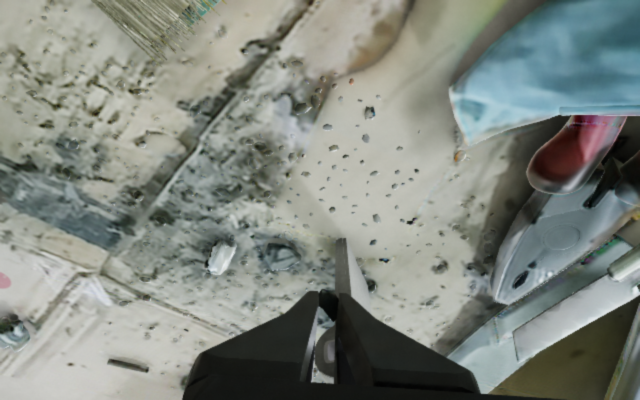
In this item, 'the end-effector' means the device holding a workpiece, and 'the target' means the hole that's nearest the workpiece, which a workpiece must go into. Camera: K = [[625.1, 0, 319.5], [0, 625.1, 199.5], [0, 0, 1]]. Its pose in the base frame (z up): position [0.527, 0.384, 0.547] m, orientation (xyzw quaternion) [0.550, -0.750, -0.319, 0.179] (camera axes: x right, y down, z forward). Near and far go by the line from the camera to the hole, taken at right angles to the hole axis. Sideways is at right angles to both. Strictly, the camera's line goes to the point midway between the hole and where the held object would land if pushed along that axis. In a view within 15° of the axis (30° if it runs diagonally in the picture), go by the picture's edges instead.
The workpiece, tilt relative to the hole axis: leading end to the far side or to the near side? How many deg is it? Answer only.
9° to the near side

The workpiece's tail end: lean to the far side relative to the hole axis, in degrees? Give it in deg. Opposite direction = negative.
9

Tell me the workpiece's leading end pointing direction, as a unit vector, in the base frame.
[-0.99, -0.05, 0.14]

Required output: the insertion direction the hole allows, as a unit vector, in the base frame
[-1.00, 0.00, 0.00]

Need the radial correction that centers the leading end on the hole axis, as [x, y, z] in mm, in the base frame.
[0.0, 1.6, 0.8]

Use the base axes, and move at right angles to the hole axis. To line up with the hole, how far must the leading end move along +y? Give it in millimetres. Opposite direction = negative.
1.6

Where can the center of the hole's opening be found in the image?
(344, 348)

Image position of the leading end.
(336, 319)

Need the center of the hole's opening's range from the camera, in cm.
20.4 cm

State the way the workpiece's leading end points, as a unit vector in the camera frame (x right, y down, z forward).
[0.36, 0.79, 0.49]

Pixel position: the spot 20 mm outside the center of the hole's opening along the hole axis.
(324, 310)

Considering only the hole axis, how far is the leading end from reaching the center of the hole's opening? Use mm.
13.8 mm

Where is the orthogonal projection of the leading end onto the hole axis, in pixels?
(331, 322)

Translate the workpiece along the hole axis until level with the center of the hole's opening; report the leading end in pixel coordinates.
(349, 345)
